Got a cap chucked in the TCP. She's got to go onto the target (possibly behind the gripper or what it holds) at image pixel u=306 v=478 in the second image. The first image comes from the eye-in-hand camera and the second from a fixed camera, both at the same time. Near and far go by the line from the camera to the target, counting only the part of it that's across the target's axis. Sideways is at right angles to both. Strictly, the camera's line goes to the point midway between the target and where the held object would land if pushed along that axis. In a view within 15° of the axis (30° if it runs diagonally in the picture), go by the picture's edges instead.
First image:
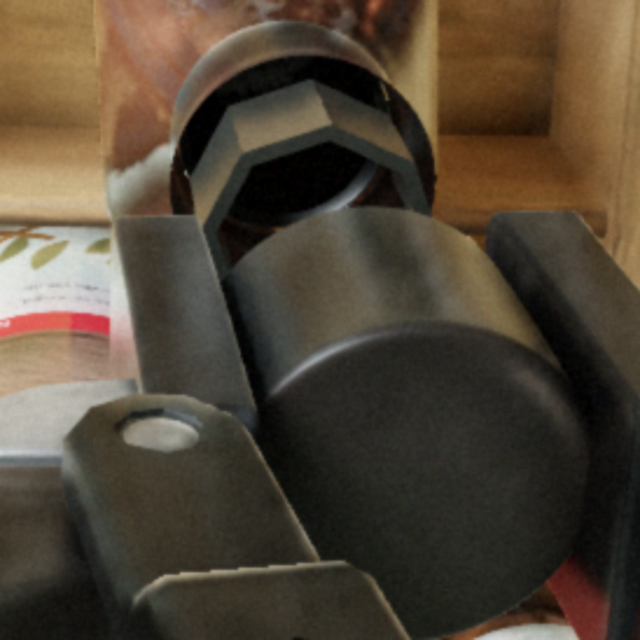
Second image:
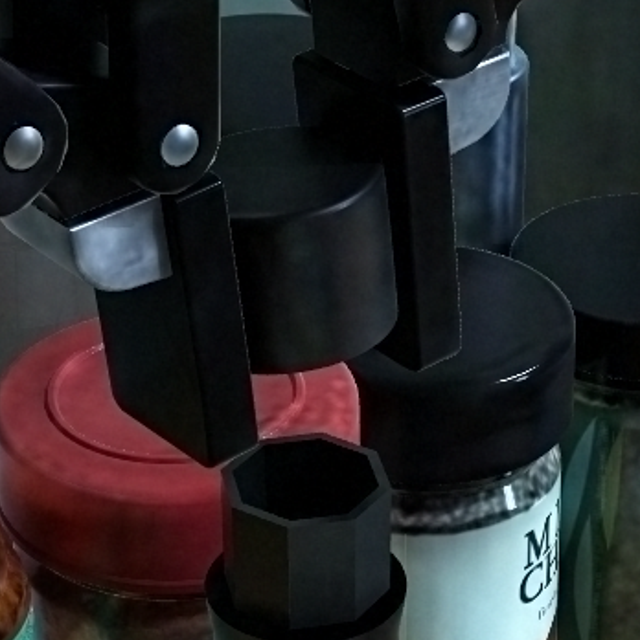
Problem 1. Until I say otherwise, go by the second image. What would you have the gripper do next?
Swing the cap's back end 7° to the right and 3° toward the viewer, pivoting on its leading end. Move the cap 1.4 mm to the right and 1.2 mm toward the viewer. Then push it straight on.
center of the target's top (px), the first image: (318, 240)
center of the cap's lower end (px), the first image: (356, 353)
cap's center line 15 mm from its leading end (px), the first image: (396, 454)
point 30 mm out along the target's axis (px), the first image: (365, 371)
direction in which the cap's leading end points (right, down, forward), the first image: [-0.01, -0.40, 0.92]
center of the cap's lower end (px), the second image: (291, 322)
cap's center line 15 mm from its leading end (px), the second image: (274, 211)
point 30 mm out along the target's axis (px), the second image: (303, 270)
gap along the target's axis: 22.1 mm
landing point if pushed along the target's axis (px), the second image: (294, 473)
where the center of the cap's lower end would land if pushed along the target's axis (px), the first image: (323, 259)
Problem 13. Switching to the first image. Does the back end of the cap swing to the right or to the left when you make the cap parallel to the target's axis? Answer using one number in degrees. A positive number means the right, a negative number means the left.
-1
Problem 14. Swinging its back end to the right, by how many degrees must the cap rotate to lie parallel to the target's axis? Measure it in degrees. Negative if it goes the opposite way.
-1
